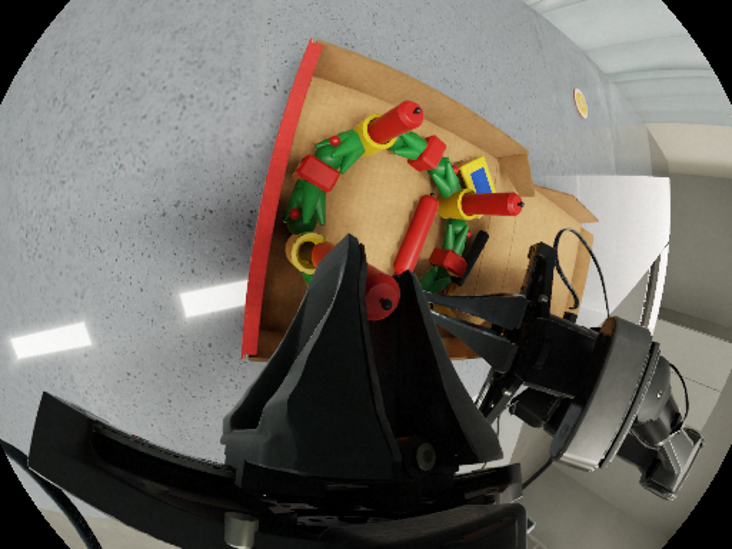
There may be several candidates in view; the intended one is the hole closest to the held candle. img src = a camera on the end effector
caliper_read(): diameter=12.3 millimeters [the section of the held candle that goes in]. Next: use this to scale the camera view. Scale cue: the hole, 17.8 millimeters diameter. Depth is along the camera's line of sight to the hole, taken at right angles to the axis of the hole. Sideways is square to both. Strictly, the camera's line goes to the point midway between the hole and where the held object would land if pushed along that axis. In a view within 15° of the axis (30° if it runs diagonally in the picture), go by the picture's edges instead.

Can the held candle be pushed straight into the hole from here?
Not yet. Swing the held candle's back end 4 degrees up in the image, pivoting on its leading end. Shift the held candle 2.7 mm down in the image and 4.2 mm toward the camera. Then guide it straight in.
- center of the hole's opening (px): [312, 253]
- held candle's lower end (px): [321, 252]
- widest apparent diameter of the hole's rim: 32 px
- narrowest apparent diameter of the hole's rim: 31 px
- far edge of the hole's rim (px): [326, 260]
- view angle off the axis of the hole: 14 degrees
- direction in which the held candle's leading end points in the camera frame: [-0.38, -0.26, 0.89]
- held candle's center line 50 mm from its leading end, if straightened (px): [353, 266]
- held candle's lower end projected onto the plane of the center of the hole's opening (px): [320, 252]
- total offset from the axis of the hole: 5.0 mm
